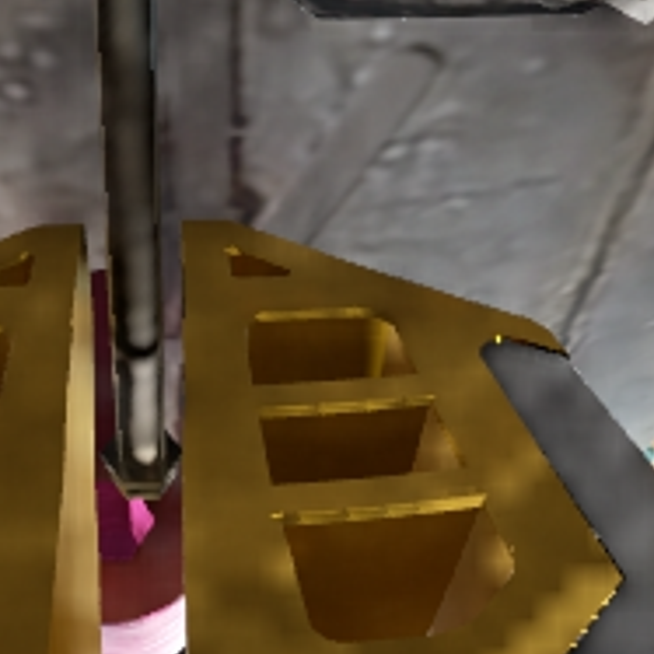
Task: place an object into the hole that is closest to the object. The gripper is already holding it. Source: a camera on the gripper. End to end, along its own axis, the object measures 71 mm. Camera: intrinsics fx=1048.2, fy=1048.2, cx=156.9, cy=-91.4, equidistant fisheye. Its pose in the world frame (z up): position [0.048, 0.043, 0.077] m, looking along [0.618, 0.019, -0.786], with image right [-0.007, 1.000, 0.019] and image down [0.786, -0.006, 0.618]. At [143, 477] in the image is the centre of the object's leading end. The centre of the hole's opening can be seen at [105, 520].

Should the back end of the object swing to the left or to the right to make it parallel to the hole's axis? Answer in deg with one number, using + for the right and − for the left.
0
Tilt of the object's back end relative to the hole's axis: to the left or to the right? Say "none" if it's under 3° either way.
none
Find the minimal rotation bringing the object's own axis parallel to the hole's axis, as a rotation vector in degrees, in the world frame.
[0, 16, -1]
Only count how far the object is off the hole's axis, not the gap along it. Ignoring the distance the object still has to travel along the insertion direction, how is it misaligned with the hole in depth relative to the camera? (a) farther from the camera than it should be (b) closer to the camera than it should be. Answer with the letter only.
a
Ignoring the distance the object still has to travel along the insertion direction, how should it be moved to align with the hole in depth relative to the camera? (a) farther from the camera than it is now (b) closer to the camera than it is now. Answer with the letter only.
b
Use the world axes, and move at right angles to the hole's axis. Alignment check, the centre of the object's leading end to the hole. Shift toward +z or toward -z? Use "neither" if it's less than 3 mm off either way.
neither
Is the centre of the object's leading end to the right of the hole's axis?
yes
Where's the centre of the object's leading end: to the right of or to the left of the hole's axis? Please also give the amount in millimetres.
right, 4.5 mm
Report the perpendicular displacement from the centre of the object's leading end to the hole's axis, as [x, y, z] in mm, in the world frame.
[0.0, -4.4, 1.7]
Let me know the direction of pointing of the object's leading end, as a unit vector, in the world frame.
[0.96, 0.02, 0.28]
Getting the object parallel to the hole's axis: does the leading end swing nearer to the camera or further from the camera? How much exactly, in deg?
further, 16°
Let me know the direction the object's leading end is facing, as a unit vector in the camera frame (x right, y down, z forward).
[0.02, 0.93, 0.37]
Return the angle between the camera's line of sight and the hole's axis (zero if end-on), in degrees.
19°
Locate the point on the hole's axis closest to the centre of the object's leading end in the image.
[102, 491]
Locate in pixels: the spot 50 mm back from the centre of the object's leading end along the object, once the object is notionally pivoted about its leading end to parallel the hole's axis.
[140, 223]
